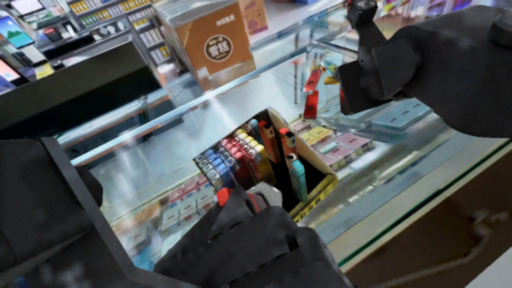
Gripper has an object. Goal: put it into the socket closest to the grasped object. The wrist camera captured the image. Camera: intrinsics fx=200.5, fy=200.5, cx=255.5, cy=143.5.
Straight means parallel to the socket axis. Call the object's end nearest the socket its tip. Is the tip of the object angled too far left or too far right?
Too far right
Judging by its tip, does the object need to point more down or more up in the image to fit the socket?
up
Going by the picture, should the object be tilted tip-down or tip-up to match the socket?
tip-up
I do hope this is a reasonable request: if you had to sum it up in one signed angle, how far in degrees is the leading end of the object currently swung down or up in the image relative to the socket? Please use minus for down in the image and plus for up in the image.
-9.7°
